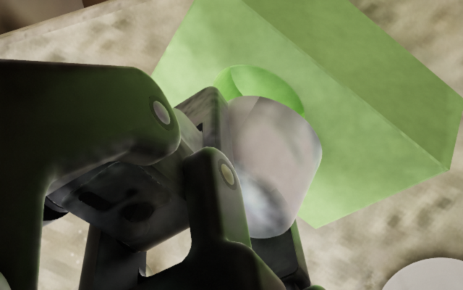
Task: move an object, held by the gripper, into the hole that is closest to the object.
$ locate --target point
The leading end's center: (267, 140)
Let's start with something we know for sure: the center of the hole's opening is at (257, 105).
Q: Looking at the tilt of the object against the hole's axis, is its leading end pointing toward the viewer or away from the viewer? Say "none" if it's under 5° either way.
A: none
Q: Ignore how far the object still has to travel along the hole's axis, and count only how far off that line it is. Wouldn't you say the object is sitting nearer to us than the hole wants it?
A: Yes
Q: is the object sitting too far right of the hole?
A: yes
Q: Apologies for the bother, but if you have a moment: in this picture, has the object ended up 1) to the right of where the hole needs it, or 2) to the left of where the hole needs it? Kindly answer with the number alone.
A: 1
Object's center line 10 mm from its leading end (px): (252, 166)
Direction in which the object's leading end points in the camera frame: [0.43, -0.69, 0.59]
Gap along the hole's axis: 21.6 mm
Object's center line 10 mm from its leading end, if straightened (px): (252, 166)
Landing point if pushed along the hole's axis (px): (295, 90)
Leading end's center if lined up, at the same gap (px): (228, 152)
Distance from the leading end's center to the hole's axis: 16.7 mm
